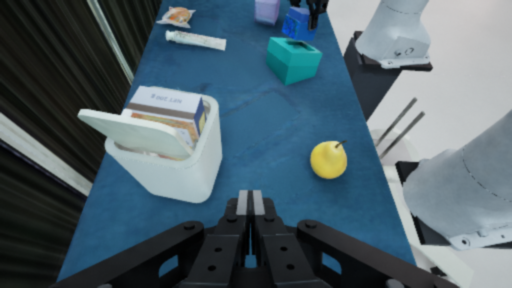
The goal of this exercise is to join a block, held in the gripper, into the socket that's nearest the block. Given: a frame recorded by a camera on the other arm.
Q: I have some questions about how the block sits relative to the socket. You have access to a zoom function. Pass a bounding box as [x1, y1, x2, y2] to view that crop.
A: [250, 0, 350, 100]
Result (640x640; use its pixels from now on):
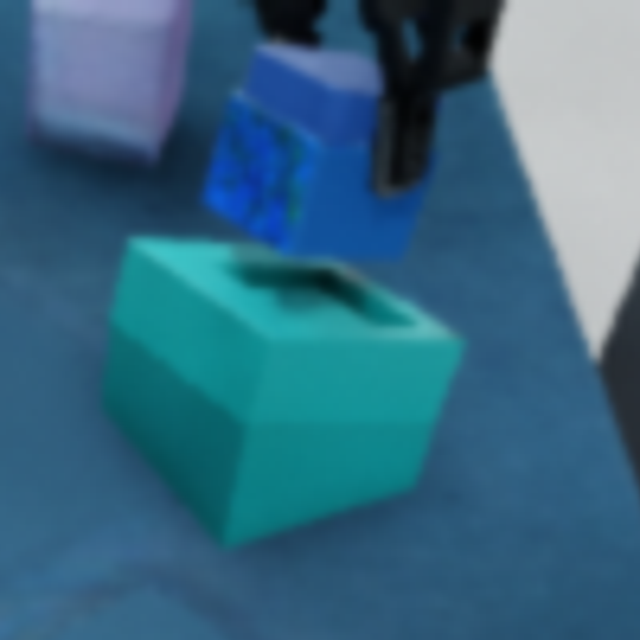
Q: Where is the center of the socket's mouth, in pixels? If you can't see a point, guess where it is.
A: (315, 294)
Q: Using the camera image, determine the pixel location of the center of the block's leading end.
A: (302, 230)
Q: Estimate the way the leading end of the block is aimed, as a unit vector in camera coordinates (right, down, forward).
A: [-0.20, 0.74, 0.64]
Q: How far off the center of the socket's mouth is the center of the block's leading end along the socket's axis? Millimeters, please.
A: Hard to tell from this far: probably 2 to 72 mm. A closer look would settle it.
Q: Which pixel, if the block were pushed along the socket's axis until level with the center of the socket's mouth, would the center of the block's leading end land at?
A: (289, 272)
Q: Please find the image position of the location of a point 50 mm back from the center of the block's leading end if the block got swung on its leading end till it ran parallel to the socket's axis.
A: (340, 100)
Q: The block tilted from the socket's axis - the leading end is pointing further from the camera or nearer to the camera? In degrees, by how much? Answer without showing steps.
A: further, 1 degree
